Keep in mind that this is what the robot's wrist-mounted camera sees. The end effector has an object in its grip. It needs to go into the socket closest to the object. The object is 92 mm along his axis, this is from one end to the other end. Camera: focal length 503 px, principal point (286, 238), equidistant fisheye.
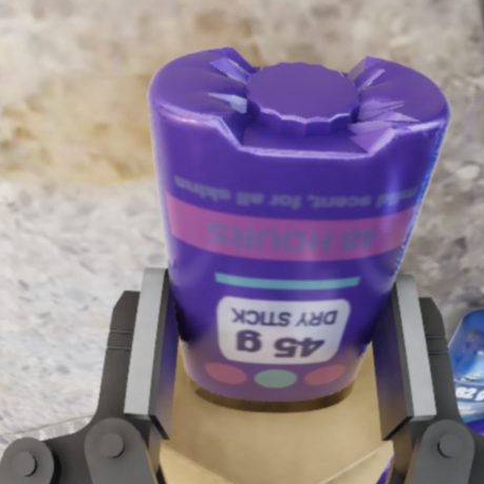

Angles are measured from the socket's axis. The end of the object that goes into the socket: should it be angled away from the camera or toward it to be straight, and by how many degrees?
Toward the camera, 9.5°

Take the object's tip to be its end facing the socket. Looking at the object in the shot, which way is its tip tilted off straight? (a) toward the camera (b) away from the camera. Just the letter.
b

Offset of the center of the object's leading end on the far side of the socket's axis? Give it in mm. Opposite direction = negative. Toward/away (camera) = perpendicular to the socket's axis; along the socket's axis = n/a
-2.4
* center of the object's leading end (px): (272, 358)
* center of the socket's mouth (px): (271, 373)
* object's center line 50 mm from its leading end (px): (284, 249)
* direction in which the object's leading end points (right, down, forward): [-0.08, 0.67, 0.74]
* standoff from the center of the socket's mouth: 11.0 mm
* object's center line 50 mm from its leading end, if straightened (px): (288, 225)
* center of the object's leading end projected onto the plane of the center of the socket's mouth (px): (269, 379)
